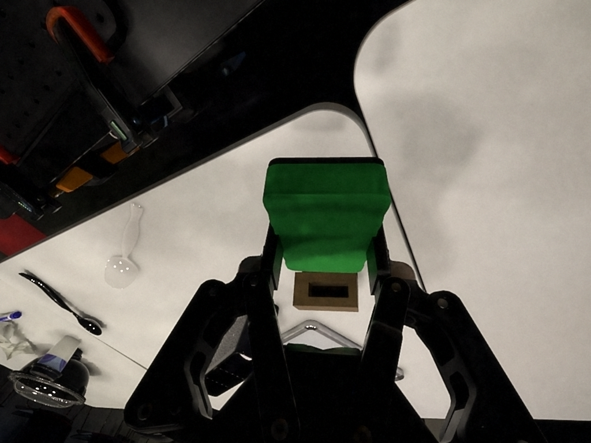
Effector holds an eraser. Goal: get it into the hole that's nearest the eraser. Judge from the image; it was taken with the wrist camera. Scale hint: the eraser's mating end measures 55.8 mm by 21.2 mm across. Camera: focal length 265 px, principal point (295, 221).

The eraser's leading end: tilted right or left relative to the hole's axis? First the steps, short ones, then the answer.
Leading end at (323, 259)
50 mm back along its center line: (324, 229)
If it were straight, that would be at (311, 232)
The difference has a component of 12.8 px right
At about 1.64 px/mm, that's 12.8 / 1.64 = 7.8 mm
Its back end leans asin(7.8 / 50) = 9° that way, so its leading end points left
=> left

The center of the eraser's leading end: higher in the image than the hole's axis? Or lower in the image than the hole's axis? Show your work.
Leading end at (323, 259), hole at (328, 289)
Gap along the axis ≈ 180.5 mm
Pushed straight in, it lands at (343, 302)
Its miss has a component of 13.9 px down in the image
Scale that way ≈ 0.74 px/mm
Offset = 13.9 / 0.74 = 18.8 mm
=> lower

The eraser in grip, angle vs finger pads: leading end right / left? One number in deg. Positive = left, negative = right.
0
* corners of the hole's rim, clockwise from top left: (308, 281), (348, 281), (348, 297), (308, 296)
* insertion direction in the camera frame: [0.24, 0.45, 0.86]
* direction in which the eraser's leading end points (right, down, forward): [0.09, 0.48, 0.87]
